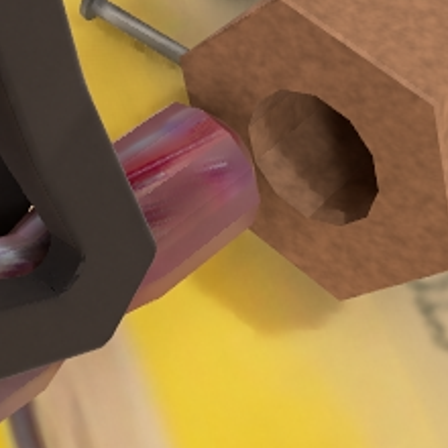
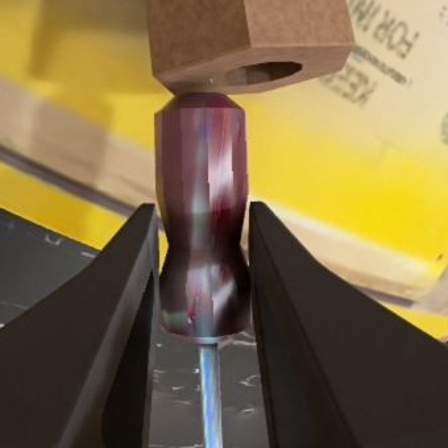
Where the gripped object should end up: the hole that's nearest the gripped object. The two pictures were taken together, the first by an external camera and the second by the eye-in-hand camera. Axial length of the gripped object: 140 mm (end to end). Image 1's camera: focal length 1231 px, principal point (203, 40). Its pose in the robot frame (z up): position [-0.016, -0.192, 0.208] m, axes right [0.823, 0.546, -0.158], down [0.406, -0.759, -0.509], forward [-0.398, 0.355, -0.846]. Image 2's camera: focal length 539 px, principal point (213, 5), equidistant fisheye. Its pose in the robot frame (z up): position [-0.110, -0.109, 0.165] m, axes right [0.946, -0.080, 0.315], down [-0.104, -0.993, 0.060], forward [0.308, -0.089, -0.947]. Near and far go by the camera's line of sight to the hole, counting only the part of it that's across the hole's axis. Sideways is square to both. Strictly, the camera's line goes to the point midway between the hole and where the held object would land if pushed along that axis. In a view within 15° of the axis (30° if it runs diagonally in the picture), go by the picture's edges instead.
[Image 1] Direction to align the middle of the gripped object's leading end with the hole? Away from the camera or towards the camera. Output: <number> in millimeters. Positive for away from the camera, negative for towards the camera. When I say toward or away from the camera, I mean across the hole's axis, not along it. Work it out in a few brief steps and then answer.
Image 1: leading end at (224, 152), hole at (311, 158)
Image 2: leading end at (200, 95), hole at (256, 74)
Let g be the gap along the axis, d the offset away from image 1's camera, and s the offset downward in image 1
s ≈ -8.5 mm
In image 1 it looks 8.8 mm out along the axis: 0.76 g + 0.65 d + 0.02 s = 8.8
In image 2 it looks -13.5 mm across the axis (right is positive): -0.76 d + 0.65 s = -13.5
Solving: g = 2.8 mm, d = 10.5 mm
Answer: -10.5
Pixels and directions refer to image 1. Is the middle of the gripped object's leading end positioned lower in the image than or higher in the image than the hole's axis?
Higher
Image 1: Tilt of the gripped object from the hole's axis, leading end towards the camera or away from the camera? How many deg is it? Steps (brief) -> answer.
If it were straight, the gripped object would be seen about 52° from end-on
It's seen about 58° from end-on
Its back end leans 58 - 52 = 6° away from the camera, so its leading end points towards the camera
Answer: 6° towards
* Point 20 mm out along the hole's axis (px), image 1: (221, 237)
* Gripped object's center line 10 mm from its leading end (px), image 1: (174, 189)
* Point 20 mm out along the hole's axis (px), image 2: (270, 161)
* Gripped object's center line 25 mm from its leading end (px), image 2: (203, 205)
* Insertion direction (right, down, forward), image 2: [-0.13, -0.93, 0.35]
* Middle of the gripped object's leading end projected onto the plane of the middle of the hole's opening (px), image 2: (198, 84)
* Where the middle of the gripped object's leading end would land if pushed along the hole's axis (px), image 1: (235, 143)
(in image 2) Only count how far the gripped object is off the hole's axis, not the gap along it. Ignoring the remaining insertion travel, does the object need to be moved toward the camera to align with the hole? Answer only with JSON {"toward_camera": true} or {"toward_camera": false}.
{"toward_camera": true}
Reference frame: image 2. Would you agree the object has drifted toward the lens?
No
